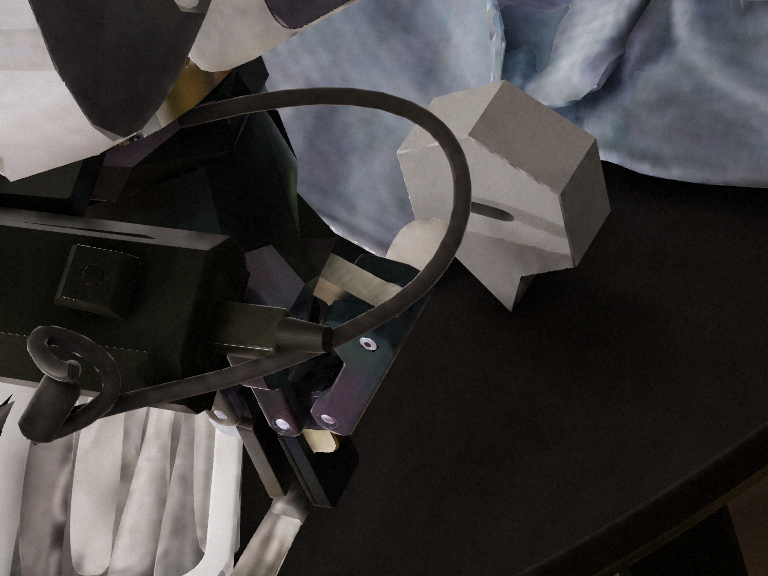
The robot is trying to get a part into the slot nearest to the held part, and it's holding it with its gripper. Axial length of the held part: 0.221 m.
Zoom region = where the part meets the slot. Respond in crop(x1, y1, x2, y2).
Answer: crop(370, 100, 560, 290)
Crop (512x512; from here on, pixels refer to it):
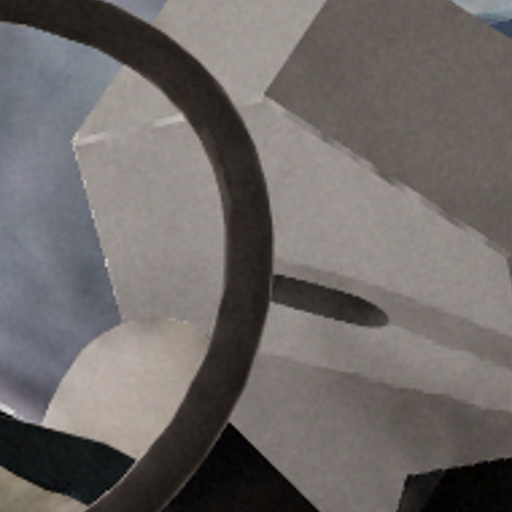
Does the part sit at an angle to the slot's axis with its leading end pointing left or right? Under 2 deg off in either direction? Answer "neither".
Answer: Left
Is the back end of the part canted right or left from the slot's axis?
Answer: Right
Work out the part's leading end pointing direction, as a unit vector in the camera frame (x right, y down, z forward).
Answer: [0.40, -0.79, 0.45]
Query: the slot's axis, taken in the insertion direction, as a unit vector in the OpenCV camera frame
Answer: [0.48, -0.71, 0.51]
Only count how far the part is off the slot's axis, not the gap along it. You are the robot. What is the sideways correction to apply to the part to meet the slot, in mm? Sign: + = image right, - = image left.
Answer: +12.0 mm
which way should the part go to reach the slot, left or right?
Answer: right
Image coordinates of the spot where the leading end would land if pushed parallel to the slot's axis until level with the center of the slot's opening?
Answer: (225, 251)
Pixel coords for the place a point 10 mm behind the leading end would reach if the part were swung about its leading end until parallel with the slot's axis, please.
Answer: (140, 379)
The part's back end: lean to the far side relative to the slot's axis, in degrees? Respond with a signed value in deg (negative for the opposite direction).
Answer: 4
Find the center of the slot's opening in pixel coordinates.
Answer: (311, 298)
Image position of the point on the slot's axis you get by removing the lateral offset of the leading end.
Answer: (265, 369)
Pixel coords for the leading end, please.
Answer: (178, 322)
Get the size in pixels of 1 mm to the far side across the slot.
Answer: 4.5
